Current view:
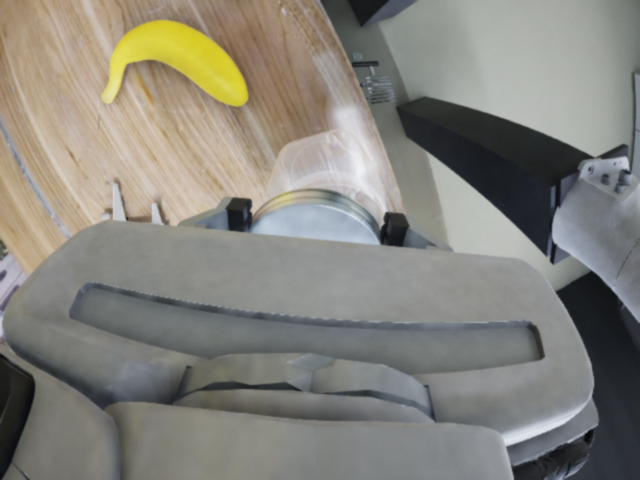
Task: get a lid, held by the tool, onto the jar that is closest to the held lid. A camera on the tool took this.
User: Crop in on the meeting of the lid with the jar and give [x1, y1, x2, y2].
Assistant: [160, 30, 460, 330]
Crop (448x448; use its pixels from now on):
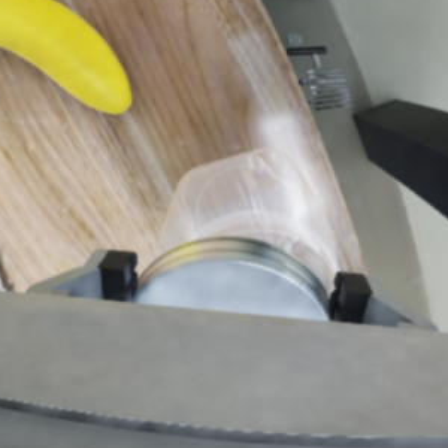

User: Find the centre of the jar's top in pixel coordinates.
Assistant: (257, 310)

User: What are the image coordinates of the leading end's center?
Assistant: (229, 327)

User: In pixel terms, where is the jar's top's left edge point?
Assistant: (170, 316)

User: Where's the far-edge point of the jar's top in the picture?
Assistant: (260, 376)

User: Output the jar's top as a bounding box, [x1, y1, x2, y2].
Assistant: [169, 229, 343, 376]

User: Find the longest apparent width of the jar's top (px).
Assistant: 173 px

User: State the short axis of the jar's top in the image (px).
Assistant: 146 px

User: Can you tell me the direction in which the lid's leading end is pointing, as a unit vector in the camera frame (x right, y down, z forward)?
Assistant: [0.04, -0.62, 0.79]

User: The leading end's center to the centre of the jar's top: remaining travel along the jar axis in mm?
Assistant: 13 mm

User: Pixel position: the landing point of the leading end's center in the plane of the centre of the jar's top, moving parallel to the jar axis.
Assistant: (229, 309)

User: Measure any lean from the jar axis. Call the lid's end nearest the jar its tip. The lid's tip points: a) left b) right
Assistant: b

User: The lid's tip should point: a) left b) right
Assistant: a

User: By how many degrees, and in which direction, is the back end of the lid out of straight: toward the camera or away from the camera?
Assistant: 5°, away from the camera

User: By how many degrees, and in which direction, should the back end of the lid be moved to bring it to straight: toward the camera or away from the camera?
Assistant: 5°, toward the camera

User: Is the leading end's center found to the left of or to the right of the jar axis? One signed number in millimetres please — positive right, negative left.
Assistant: -12

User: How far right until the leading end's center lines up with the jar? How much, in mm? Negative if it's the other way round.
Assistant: 12
